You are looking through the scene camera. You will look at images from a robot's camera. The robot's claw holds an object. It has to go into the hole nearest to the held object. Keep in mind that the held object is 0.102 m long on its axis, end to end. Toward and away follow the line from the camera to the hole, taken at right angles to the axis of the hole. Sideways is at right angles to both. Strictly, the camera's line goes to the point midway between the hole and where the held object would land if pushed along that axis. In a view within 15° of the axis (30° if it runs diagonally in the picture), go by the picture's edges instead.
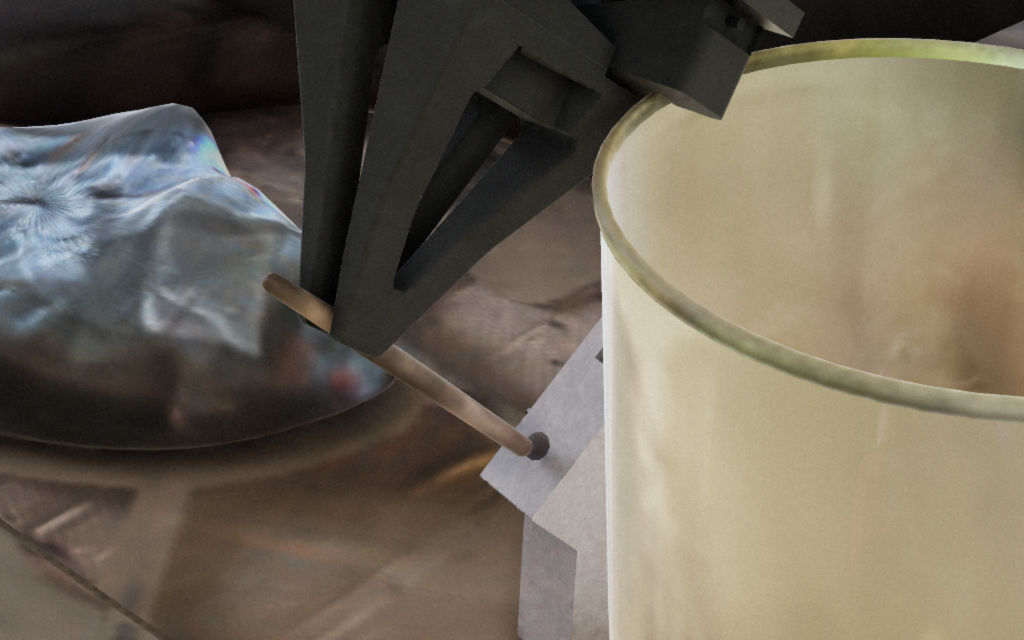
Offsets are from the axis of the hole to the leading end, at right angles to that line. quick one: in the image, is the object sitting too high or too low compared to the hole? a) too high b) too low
b
